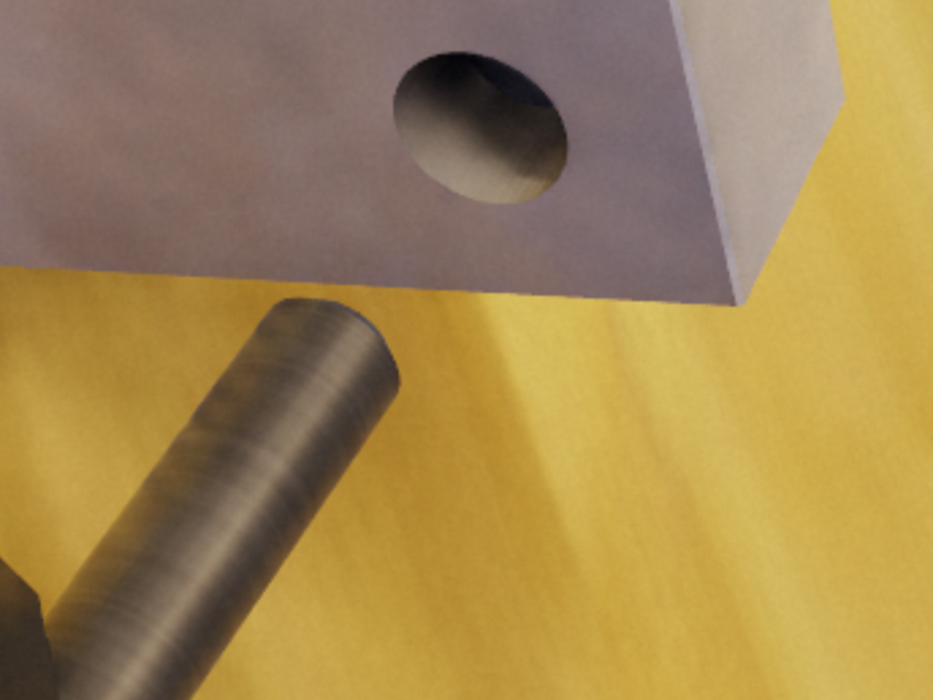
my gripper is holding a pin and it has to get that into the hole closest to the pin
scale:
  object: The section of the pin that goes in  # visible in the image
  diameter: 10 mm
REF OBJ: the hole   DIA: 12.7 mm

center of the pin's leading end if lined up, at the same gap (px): (364, 310)
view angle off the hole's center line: 44 degrees

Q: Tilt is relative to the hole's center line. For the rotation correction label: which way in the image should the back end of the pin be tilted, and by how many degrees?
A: Right, 2°

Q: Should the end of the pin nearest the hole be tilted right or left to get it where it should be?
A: left
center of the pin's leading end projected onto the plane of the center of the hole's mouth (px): (455, 160)
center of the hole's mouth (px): (479, 129)

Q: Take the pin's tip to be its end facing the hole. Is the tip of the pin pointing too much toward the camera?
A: Yes

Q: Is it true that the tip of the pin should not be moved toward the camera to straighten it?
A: Yes
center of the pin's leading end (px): (342, 339)
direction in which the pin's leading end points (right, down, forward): [0.53, -0.71, 0.46]

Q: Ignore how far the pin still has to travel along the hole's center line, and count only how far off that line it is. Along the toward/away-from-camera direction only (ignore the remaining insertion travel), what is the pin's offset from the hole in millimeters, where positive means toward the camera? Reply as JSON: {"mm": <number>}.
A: {"mm": -3.6}

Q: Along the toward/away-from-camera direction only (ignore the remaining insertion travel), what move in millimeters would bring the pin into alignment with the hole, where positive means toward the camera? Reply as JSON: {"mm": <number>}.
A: {"mm": 3.6}
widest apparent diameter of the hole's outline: 186 px
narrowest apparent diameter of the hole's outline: 136 px
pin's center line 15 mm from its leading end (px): (226, 503)
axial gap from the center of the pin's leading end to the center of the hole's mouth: 19.0 mm
